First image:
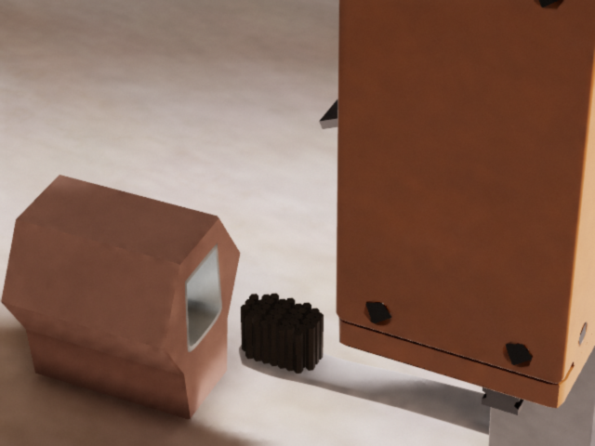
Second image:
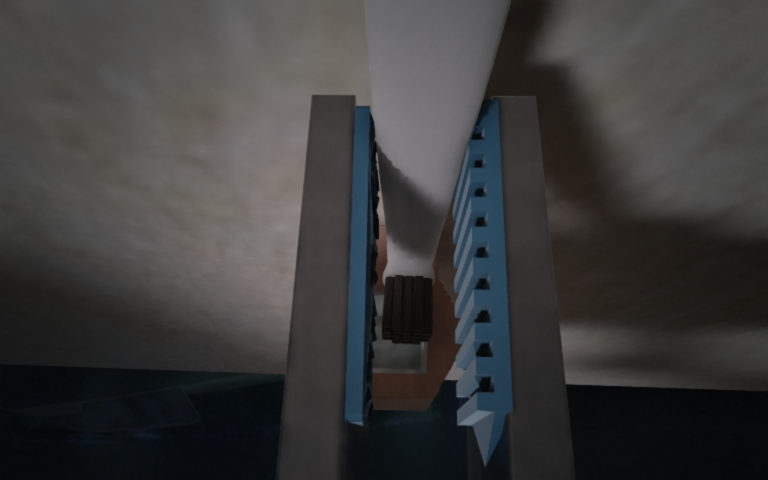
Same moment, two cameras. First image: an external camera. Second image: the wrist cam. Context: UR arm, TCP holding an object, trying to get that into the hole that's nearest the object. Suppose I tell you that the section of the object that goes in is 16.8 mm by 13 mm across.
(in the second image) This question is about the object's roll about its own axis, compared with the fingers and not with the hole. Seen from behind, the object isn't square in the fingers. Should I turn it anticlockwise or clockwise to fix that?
anticlockwise

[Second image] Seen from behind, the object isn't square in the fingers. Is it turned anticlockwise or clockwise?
clockwise

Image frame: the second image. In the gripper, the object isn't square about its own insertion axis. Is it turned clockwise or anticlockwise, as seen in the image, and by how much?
clockwise, 2°

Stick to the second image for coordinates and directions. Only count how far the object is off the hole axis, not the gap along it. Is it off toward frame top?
Yes

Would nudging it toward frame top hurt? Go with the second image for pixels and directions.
Yes

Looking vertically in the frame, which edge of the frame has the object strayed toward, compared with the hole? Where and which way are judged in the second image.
The top edge

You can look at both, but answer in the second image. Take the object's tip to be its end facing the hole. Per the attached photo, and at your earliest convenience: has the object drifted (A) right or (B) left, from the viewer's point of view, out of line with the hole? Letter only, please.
A
